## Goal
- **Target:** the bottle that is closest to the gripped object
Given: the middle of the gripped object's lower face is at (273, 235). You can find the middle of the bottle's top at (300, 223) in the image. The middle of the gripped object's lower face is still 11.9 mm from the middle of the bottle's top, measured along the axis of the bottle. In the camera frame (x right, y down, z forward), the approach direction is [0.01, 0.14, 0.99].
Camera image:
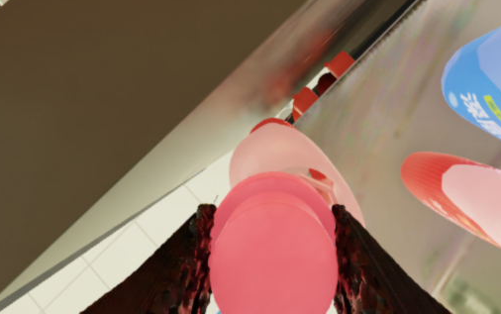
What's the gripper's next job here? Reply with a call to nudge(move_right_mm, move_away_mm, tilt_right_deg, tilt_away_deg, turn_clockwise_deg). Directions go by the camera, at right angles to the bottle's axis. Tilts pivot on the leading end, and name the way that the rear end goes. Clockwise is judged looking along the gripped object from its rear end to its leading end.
nudge(8.7, 1.2, -1, 3, 0)
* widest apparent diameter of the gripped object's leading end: 132 px
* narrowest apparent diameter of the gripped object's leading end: 122 px
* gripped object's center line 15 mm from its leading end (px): (273, 252)
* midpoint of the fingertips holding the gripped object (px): (274, 222)
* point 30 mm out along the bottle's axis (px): (309, 263)
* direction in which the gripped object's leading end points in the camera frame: [-0.01, 0.20, 0.98]
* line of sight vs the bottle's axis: 17 degrees
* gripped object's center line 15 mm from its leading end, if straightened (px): (272, 256)
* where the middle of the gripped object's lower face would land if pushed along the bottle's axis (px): (273, 222)
